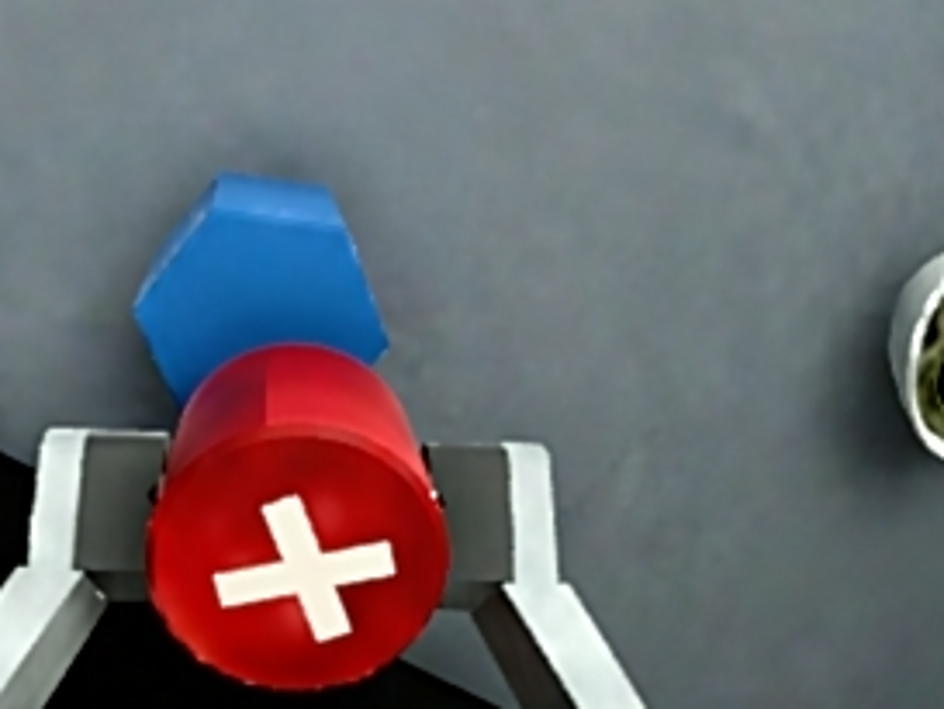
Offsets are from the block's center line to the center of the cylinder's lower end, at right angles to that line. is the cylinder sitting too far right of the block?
yes

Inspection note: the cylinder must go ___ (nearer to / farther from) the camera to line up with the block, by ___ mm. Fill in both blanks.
Nearer to, 16.8 mm

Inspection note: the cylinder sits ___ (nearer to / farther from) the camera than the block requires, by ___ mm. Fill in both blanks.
Farther from, 16.8 mm

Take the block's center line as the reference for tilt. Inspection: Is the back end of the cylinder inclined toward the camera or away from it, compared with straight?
The back end is inclined 4° toward the camera.
